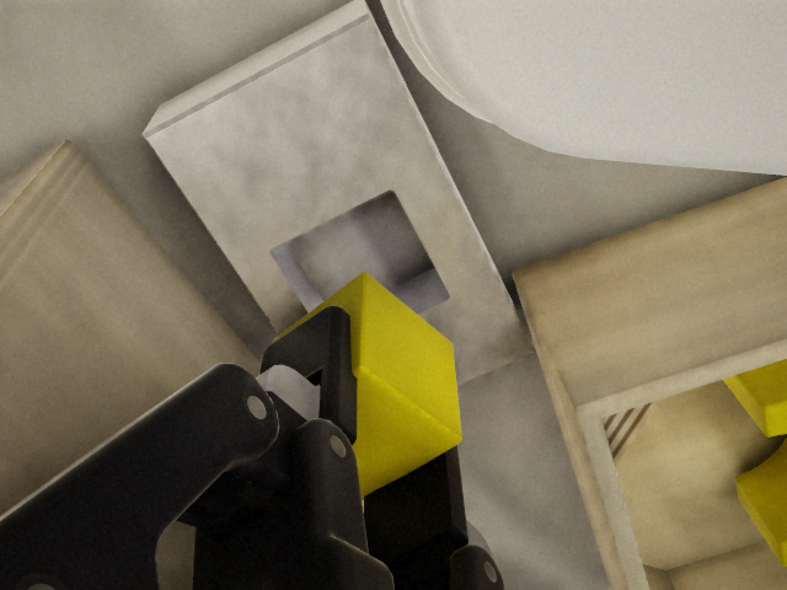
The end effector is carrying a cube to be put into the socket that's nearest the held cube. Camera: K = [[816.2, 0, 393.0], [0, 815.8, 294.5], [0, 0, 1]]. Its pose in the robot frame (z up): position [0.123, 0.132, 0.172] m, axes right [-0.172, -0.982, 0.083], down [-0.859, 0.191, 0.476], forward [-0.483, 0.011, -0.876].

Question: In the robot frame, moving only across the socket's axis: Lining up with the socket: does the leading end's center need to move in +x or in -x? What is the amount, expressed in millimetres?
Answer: 13 mm +x
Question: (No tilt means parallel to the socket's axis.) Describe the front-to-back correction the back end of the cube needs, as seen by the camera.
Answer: Leaning toward the camera
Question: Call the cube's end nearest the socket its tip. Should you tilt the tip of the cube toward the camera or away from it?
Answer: away
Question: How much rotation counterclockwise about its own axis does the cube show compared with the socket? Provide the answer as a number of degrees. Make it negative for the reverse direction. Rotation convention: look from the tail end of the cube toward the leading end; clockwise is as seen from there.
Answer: 17
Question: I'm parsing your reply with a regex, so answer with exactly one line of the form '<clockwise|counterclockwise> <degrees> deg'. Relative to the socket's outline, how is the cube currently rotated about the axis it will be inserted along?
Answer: counterclockwise 17 deg
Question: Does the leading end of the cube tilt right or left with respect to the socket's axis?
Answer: Right
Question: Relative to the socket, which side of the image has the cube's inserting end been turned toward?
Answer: Right
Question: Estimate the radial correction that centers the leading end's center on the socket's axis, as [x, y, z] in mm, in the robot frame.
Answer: [13.2, -2.7, 0.0]
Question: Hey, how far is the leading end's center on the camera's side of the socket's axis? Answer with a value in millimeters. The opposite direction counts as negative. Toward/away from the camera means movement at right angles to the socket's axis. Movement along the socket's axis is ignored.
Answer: -13
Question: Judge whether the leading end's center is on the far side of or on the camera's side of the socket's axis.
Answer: Far side
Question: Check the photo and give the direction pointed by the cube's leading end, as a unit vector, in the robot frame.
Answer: [0.18, -0.10, -0.98]
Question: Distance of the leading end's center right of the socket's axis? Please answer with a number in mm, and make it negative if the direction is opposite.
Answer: -1
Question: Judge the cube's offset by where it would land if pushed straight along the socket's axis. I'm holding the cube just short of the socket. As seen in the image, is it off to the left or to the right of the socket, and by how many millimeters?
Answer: To the left, 1 mm
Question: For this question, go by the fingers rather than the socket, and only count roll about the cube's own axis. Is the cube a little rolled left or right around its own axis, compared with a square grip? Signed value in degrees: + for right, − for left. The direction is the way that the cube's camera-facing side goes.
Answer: -5
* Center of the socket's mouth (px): (362, 274)
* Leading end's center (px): (363, 341)
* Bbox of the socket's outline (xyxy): [267, 188, 451, 353]
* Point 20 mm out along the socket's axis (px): (366, 318)
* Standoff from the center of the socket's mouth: 7 mm
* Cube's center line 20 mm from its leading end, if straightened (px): (367, 390)
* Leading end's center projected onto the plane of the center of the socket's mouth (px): (361, 324)
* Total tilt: 12 deg
